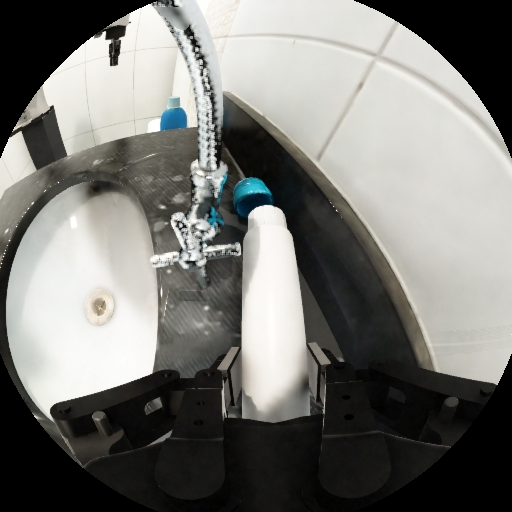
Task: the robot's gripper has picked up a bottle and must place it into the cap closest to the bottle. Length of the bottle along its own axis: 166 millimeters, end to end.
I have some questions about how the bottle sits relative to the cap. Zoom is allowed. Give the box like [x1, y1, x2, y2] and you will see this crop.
[140, 150, 400, 410]
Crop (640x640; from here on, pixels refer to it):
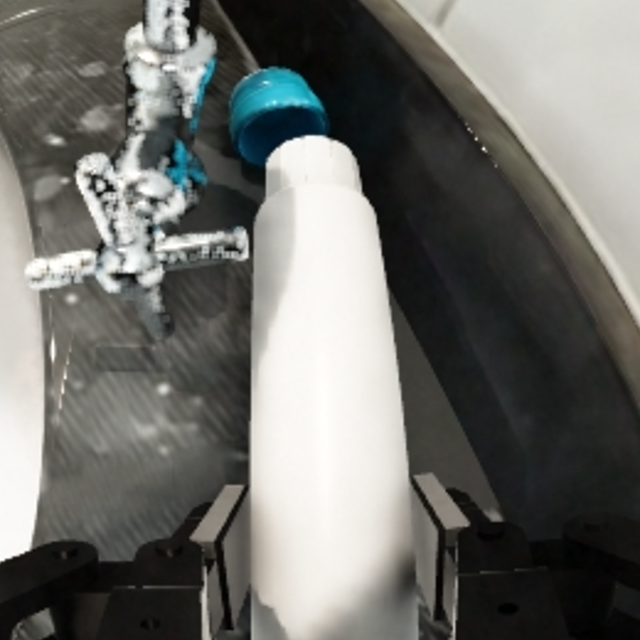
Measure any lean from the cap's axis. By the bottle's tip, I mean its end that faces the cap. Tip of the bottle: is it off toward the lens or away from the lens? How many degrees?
Away from the lens, 9°
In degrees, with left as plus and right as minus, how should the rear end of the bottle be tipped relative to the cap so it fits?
-11°
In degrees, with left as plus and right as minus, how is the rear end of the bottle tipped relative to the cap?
+11°
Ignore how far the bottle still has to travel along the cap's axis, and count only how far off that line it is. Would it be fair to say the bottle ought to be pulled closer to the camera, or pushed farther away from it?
pushed
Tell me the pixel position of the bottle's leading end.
(311, 169)
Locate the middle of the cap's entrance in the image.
(282, 138)
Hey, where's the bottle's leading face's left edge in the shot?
(267, 178)
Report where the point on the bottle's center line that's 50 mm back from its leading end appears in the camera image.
(319, 289)
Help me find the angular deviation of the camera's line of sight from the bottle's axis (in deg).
46°
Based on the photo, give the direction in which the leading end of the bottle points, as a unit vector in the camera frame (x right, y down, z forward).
[-0.02, -0.84, 0.55]
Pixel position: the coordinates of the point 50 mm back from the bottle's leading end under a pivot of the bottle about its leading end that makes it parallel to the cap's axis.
(353, 292)
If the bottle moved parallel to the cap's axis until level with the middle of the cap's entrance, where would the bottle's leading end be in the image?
(296, 128)
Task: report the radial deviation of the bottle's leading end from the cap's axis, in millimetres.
7.1 mm
